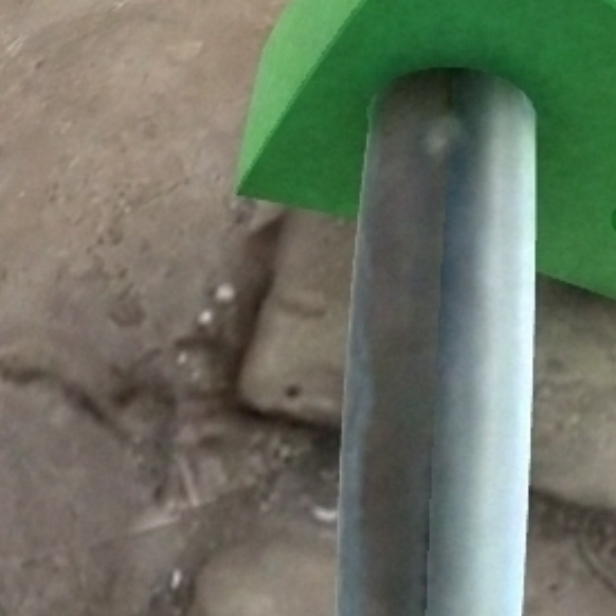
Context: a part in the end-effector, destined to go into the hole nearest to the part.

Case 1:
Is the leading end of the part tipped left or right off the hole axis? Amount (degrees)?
1° left

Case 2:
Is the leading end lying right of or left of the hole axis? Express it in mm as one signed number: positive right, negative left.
0

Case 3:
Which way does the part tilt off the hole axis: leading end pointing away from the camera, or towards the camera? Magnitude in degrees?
1° away

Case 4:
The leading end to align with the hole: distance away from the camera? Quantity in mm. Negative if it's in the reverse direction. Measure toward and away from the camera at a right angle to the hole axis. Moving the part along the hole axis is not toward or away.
3

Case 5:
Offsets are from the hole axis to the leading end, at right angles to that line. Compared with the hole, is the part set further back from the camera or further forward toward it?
Further forward

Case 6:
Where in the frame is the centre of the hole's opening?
[452, 119]

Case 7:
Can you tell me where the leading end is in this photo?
[453, 112]

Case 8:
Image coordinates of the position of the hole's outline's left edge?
[367, 117]

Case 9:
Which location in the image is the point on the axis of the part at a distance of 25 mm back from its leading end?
[447, 279]

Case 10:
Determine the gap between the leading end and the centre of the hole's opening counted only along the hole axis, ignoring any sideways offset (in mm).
1

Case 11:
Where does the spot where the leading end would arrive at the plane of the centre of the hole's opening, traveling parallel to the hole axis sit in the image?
[453, 109]

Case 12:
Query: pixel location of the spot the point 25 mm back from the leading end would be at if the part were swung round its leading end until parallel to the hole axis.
[443, 280]
